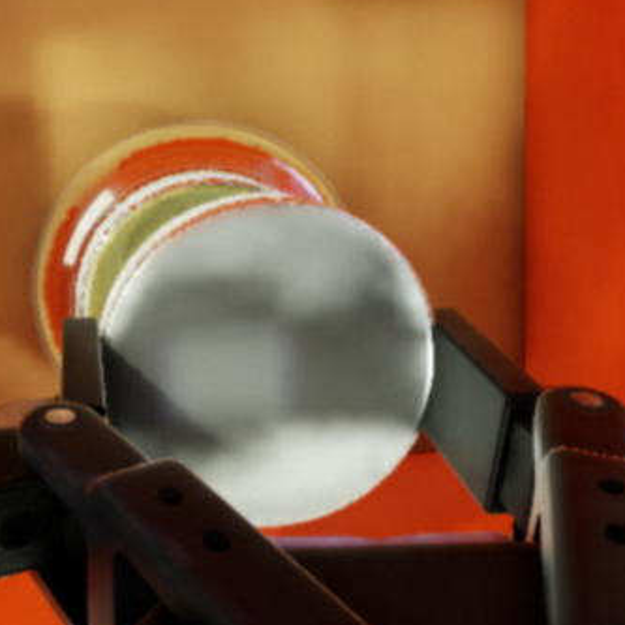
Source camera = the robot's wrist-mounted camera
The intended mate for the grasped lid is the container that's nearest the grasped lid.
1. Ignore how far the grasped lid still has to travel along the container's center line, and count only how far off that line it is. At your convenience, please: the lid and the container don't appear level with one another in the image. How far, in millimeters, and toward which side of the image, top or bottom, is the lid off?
Toward the bottom, 4 mm
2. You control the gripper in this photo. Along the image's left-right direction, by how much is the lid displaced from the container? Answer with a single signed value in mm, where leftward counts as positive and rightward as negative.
-7 mm
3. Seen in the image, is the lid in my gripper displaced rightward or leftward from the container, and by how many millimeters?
Rightward, 7 mm
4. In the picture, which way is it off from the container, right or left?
right
